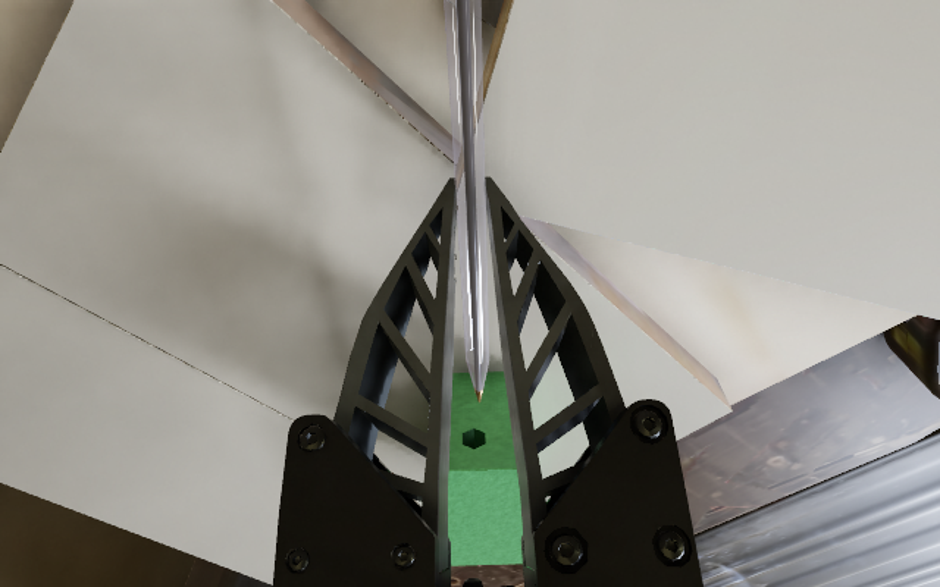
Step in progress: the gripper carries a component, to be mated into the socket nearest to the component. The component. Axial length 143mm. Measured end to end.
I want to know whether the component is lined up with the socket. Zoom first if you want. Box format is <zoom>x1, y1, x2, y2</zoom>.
<zoom>380, 310, 540, 470</zoom>
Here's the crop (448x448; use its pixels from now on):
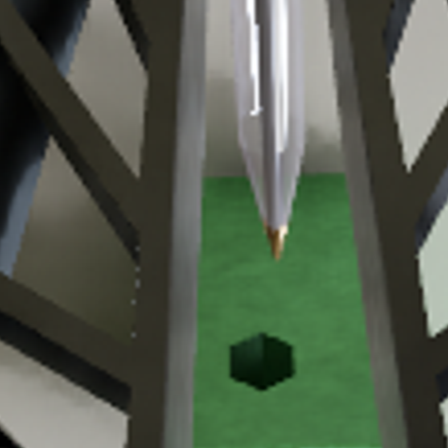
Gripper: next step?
Move the component 2 mm left and 2 mm to the near side. Then guide it straight in.
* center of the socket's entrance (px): x=261, y=361
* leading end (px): x=277, y=257
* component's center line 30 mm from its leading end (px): x=268, y=56
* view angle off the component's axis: 41 degrees
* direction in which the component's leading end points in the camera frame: [0.04, 0.78, 0.62]
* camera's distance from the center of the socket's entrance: 18.7 cm
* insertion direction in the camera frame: [0.04, 0.79, 0.61]
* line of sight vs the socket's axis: 38 degrees
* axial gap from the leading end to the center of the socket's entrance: 16 mm
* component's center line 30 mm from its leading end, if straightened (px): x=269, y=53
